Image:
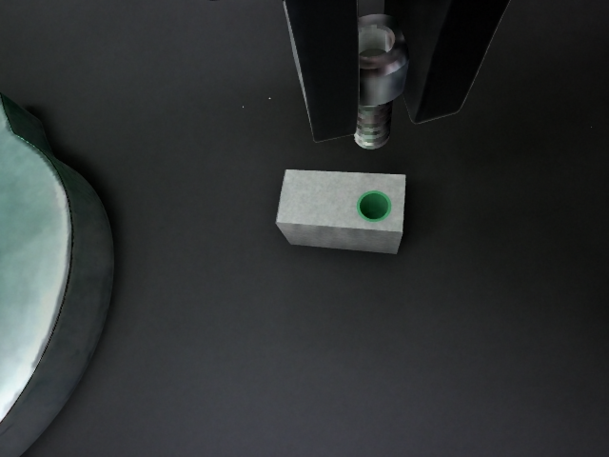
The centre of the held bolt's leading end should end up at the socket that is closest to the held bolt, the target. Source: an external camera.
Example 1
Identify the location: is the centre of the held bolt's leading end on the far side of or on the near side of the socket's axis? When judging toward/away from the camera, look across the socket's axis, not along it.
far side
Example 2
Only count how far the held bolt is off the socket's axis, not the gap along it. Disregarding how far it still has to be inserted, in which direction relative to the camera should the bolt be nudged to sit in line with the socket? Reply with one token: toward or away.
toward
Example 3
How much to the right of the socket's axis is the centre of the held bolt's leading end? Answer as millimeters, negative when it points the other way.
-1.1
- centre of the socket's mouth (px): (373, 206)
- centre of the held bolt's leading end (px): (371, 133)
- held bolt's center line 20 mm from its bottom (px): (372, 62)
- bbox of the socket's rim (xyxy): [359, 193, 388, 219]
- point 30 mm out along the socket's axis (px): (376, 151)
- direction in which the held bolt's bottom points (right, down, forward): [0.18, 0.34, 0.92]
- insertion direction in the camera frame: [0.17, 0.34, 0.93]
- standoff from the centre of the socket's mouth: 31.2 mm
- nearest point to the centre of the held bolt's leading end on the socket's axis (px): (376, 148)
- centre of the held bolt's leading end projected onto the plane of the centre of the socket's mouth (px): (370, 194)
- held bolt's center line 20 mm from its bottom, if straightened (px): (373, 62)
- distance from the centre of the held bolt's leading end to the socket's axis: 3.9 mm
